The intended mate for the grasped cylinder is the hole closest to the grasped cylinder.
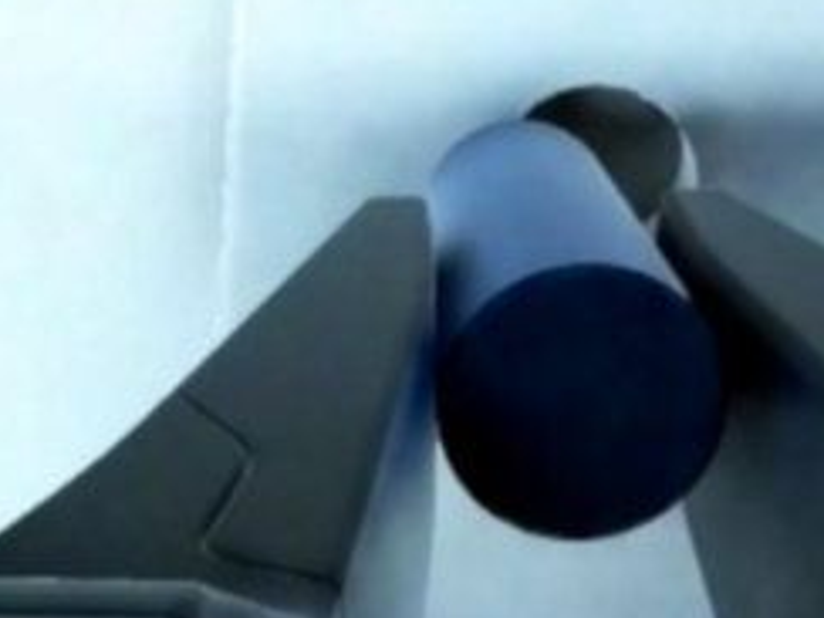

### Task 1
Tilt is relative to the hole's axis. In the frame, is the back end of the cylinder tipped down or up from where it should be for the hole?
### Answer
up
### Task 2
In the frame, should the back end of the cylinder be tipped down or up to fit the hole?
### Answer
down
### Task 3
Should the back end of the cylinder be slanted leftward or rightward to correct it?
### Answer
It should be slanted leftward.
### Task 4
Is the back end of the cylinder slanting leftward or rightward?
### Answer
It slants rightward.
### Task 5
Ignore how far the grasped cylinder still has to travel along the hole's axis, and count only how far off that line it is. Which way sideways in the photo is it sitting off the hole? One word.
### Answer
left
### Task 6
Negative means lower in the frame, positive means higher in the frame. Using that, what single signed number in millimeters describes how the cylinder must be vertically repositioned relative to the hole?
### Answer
+2.1 mm
